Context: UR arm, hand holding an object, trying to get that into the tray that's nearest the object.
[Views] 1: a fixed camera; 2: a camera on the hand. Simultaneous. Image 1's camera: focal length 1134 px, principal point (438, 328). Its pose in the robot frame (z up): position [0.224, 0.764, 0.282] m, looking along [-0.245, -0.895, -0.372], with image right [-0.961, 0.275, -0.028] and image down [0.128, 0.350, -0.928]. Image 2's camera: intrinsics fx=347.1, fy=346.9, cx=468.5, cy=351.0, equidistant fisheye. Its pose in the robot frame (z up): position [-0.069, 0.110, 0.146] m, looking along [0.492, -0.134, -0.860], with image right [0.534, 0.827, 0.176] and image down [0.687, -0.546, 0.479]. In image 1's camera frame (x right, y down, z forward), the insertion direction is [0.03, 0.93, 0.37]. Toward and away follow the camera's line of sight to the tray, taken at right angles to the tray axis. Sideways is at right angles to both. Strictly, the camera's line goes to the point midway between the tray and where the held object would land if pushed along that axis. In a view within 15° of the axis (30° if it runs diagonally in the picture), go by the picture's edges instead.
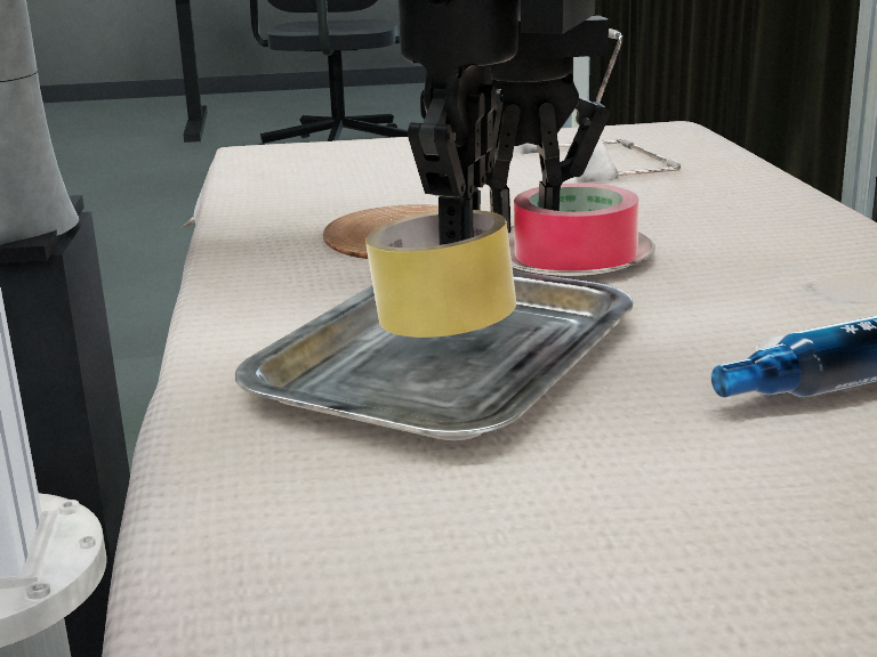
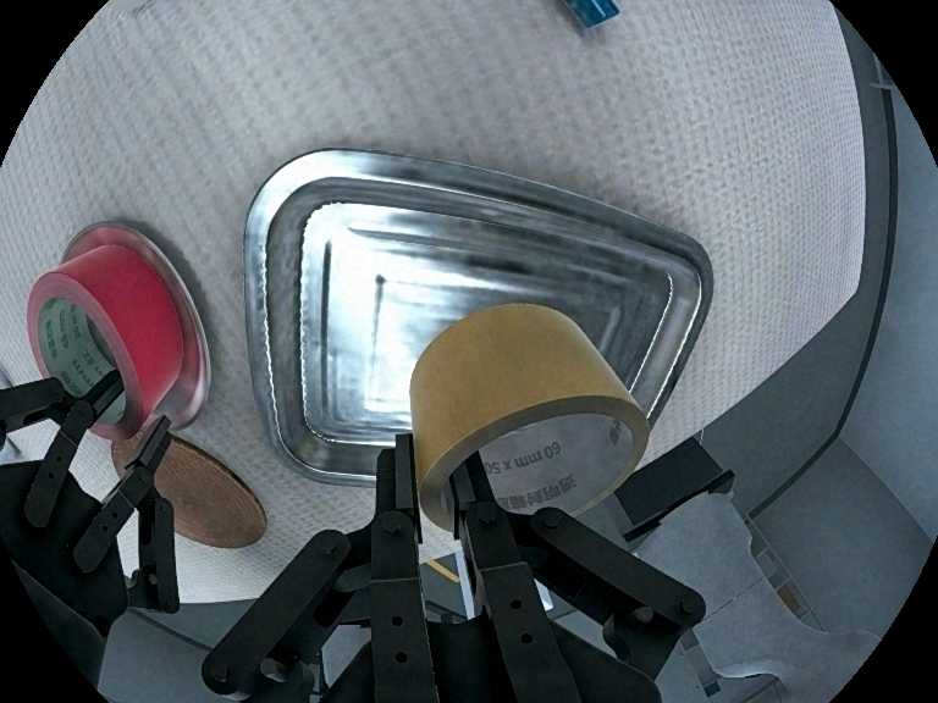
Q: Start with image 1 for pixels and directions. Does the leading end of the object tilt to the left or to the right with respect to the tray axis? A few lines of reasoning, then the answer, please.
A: Leading end at (447, 311)
50 mm back along its center line: (437, 239)
If it were straight, that would be at (445, 239)
The difference has a component of 8.7 px to the left
At about 1.56 px/mm, that's 8.7 / 1.56 = 5.6 mm
Its tail end leans asin(5.6 / 50) = 6° that way, so its leading end points to the right
=> Right

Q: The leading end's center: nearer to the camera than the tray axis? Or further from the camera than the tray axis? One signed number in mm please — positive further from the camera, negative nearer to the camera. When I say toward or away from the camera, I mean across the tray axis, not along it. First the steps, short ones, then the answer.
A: Image 1: leading end at (447, 311), tray at (446, 331)
Image 2: leading end at (504, 387), tray at (504, 372)
Let g be the gap along the axis, d the offset away from image 1's camera, and s the offset to the right in image 1
s ≈ 1.1 mm
In image 1 it looks 13.1 mm out along the axis: 0.93 g + 0.37 d = 13.1
In image 2 it looks -2.8 mm across the axis (right is positive): -0.99 d + 0.13 s = -2.8
Solving: g = 12.9 mm, d = 3.0 mm
=> 3.0

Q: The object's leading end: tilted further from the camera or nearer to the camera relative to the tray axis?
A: Nearer
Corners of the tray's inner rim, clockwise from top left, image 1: (236, 376), (425, 263), (626, 293), (476, 429)
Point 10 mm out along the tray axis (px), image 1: (446, 317)
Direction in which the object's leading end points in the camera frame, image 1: [0.14, 0.93, 0.34]
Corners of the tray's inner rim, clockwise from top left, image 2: (272, 174), (712, 269), (616, 470), (286, 468)
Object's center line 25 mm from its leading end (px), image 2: (519, 425)
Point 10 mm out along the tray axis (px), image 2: (509, 383)
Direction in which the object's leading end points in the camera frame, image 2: [-0.18, -0.58, 0.80]
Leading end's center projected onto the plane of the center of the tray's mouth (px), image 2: (498, 373)
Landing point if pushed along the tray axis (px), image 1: (448, 329)
